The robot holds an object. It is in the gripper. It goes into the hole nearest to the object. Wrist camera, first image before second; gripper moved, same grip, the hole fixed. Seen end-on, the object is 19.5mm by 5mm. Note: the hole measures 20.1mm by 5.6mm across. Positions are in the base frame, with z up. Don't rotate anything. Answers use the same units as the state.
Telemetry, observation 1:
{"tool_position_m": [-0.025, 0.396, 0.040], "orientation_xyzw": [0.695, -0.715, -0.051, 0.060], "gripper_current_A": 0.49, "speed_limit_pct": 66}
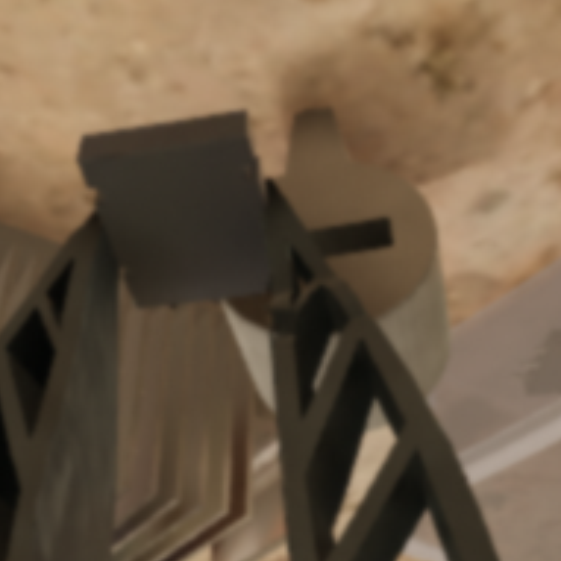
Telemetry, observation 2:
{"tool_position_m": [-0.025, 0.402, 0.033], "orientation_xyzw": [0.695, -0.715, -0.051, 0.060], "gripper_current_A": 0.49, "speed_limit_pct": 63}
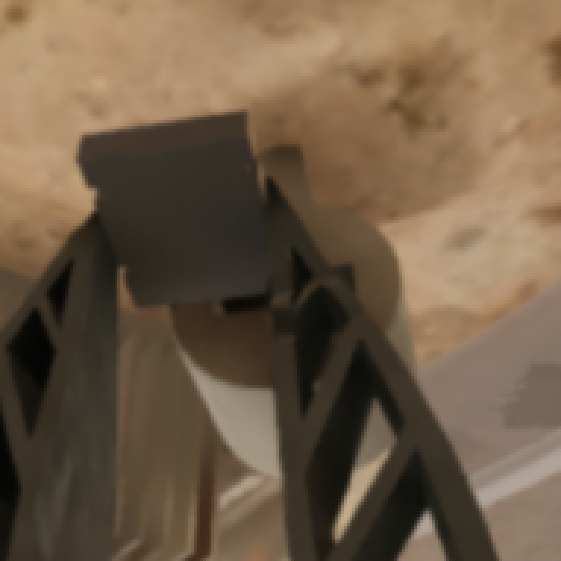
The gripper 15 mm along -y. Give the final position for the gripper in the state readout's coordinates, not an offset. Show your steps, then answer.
Now at [-0.025, 0.402, 0.033]
Move by [0.000, -0.015, 0.000]
x: -0.025 + 0.000 = -0.025
y: 0.402 - 0.015 = 0.387
z: 0.033 + 0.000 = 0.033
Final answer: [-0.025, 0.387, 0.033]

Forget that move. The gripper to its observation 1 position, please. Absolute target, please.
[-0.025, 0.396, 0.040]
